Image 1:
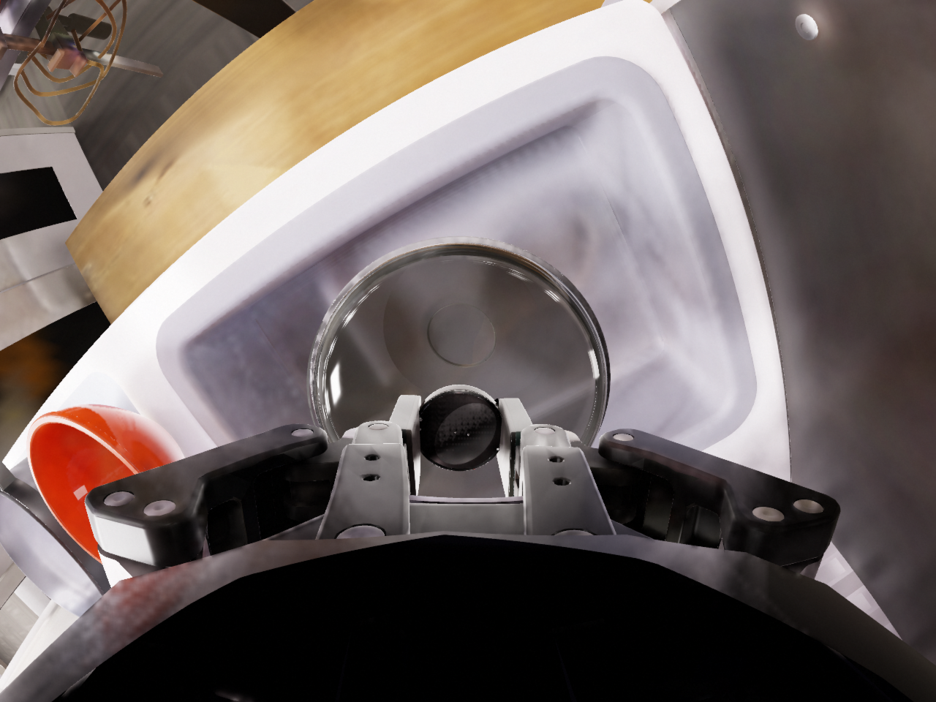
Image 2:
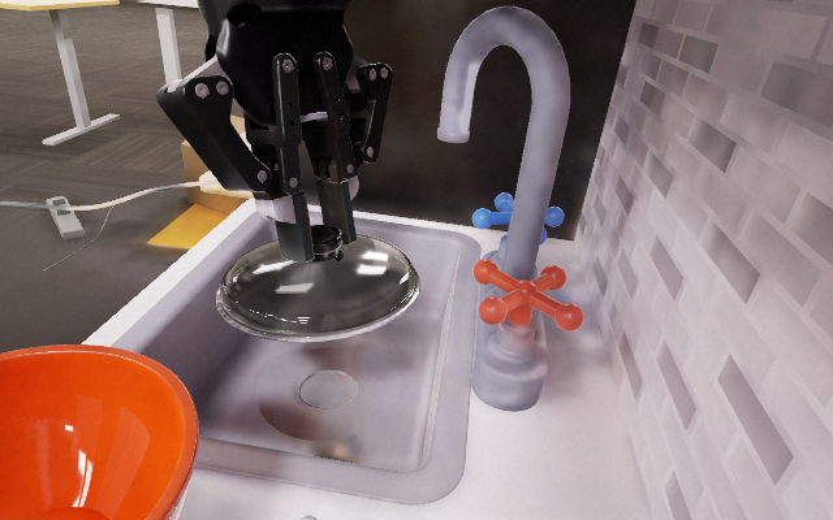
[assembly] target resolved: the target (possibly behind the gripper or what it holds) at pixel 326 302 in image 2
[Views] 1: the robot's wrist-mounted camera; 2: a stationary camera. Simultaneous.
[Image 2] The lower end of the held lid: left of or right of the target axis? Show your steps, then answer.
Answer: Leading end at [321, 287], target at [326, 302]
Gap along the axis ≈ 10.4 mm
Pushed straight in, it lands at [321, 301]
Its miss has a component of 4.6 px left
Scale that way ≈ 1.64 px/mm
Offset = 4.6 / 1.64 = 2.8 mm
Answer: left
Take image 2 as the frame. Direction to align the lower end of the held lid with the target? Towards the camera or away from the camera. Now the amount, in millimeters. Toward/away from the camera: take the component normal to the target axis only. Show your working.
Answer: Image 2: leading end at [321, 287], target at [326, 302]
Image 1: leading end at [460, 392], target at [462, 386]
Let g be the gap along the axis, d the offset away from image 2's camera, and s the offset to the right in image 2
s ≈ -2.8 mm
In image 2 it looks 9.3 mm out along the axis: 0.83 g + 0.56 d = 9.3
In image 1 it looks 2.1 mm out along the axis: 0.45 g - 0.64 d + 0.62 s = 2.1
Solving: g = 10.3 mm, d = 1.3 mm
Answer: towards, 1.3 mm
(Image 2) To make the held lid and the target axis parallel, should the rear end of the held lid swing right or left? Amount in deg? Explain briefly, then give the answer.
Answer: Leading end at [321, 287]
30 mm back along its center line: [317, 242]
If it were straight, that would be at [321, 244]
The difference has a component of 3.6 px left
At about 1.74 px/mm, that's 3.6 / 1.74 = 2.1 mm
Its rear end leans asin(2.1 / 30) = 4° that way, so its leading end points right
Answer: right, 4°
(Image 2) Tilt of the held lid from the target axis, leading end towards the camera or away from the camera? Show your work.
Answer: Leading end at [321, 287]
30 mm back along its center line: [317, 242]
If it were straight, that would be at [321, 244]
The difference has a component of 1.8 px away from the camera
At about 0.79 px/mm, that's 1.8 / 0.79 = 2.3 mm
Its rear end leans asin(2.3 / 30) = 4° that way, so its leading end points towards the camera
Answer: towards
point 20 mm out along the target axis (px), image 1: [462, 410]
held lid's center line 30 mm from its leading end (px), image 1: [459, 425]
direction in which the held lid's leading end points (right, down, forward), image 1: [-0.01, -0.29, 0.96]
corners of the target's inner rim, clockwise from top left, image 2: [272, 214], [464, 240], [431, 477], [77, 414]
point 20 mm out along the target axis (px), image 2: [326, 275]
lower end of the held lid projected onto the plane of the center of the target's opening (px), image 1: [460, 380]
